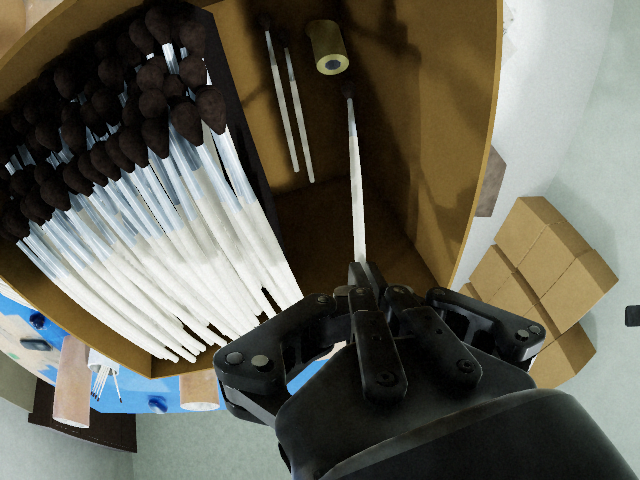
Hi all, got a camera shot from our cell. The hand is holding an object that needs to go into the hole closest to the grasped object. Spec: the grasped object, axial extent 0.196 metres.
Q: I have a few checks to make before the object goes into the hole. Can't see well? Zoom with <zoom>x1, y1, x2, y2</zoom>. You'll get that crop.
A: <zoom>280, 40, 380, 140</zoom>
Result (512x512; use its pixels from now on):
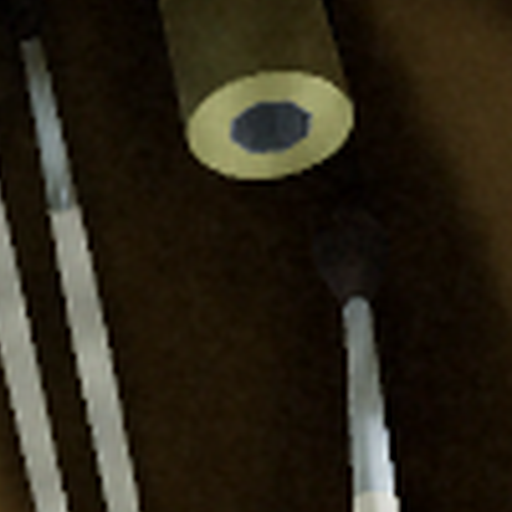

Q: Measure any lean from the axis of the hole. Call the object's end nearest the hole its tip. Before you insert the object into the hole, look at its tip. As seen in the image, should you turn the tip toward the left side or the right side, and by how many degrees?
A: The left side, 6 degrees

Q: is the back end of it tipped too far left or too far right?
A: left

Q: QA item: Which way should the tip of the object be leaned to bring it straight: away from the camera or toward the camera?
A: The tip should be leaned 8° toward the camera.

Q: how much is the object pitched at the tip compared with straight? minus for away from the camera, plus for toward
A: -8°

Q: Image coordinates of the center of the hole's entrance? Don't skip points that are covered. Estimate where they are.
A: [270, 127]

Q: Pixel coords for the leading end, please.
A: [348, 219]

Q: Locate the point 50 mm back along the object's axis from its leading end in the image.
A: [370, 458]

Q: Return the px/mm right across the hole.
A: 5.9

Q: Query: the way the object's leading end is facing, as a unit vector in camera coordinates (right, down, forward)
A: [-0.01, -0.97, 0.22]

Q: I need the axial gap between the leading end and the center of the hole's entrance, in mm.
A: 23.8 mm

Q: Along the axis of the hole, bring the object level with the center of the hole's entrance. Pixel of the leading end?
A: [322, 117]

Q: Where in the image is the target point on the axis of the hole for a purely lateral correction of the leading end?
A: [294, 229]
